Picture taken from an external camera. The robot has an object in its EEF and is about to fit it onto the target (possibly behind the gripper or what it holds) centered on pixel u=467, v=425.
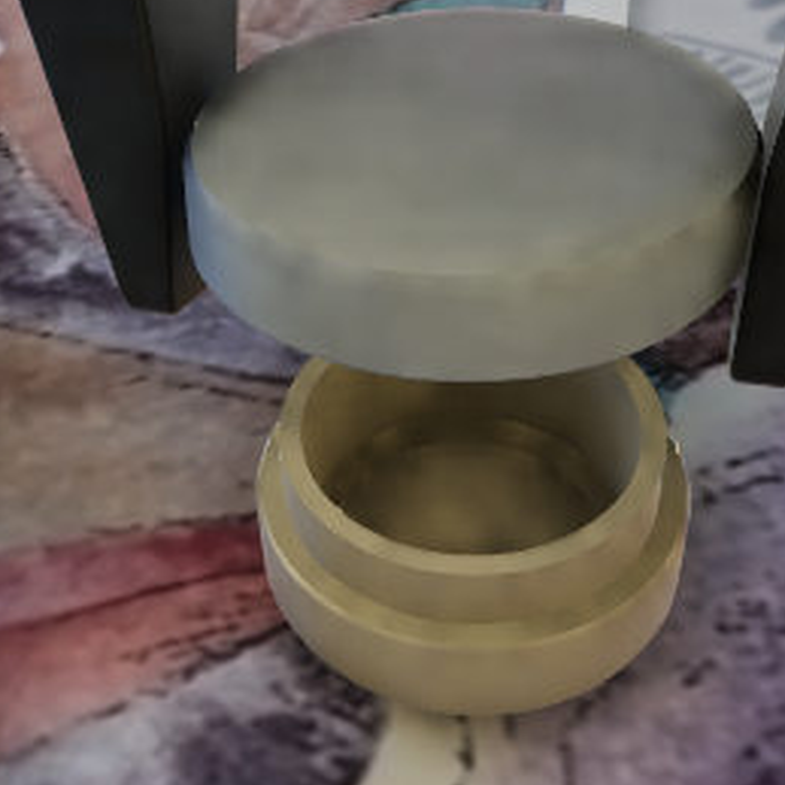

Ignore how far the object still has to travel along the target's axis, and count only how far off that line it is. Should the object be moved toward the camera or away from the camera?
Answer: away from the camera

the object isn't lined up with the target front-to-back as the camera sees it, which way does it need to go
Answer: back, away from the camera

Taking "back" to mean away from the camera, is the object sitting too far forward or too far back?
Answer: too far forward

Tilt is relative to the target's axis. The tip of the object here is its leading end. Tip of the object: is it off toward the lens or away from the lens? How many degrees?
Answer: Toward the lens, 8°

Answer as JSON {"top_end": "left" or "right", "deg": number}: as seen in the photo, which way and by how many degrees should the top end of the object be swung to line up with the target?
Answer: {"top_end": "left", "deg": 2}

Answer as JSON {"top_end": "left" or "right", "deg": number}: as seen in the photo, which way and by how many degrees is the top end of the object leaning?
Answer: {"top_end": "right", "deg": 2}

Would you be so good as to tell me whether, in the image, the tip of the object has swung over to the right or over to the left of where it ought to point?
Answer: It has swung 2° over to the left.

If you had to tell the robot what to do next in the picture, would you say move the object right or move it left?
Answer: I'd say move it right.
